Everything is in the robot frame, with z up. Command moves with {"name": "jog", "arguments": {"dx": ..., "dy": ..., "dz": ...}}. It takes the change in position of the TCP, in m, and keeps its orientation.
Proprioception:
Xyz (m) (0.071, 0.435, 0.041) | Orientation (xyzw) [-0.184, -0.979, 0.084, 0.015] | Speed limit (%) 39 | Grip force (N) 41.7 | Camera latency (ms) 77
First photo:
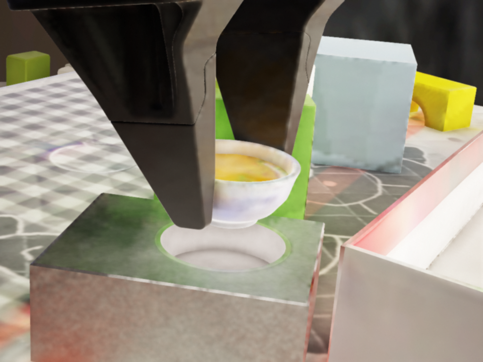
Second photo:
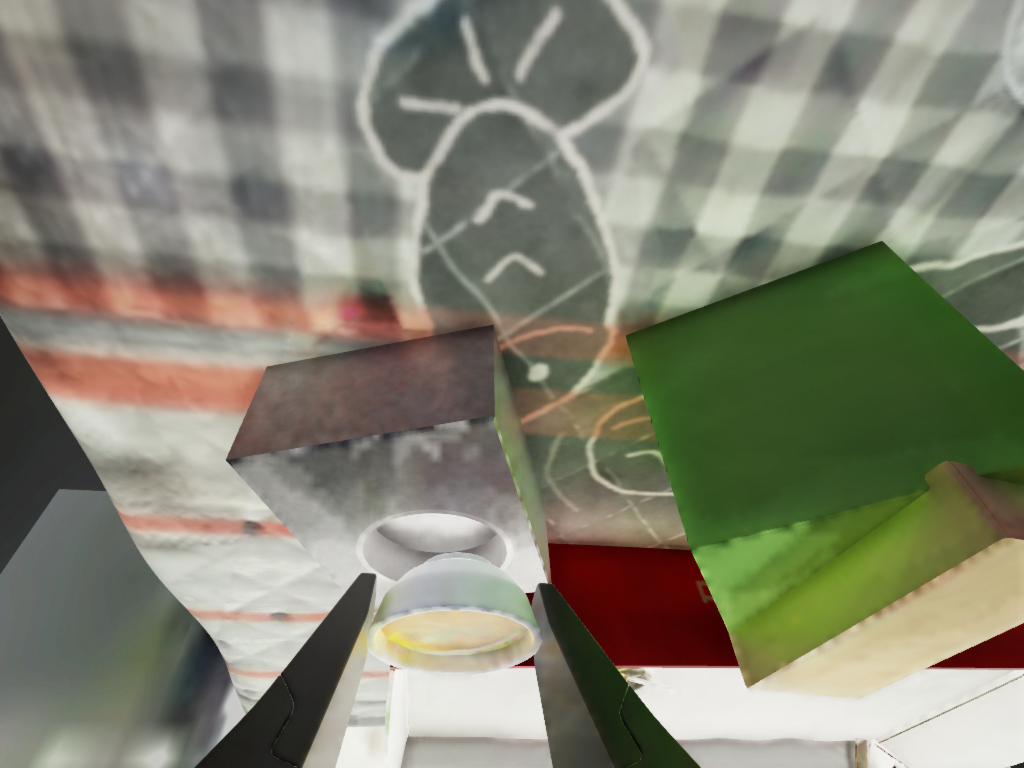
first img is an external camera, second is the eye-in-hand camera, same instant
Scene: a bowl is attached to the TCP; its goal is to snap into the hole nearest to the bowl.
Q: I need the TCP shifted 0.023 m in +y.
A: {"name": "jog", "arguments": {"dx": 0.000, "dy": 0.023, "dz": 0.000}}
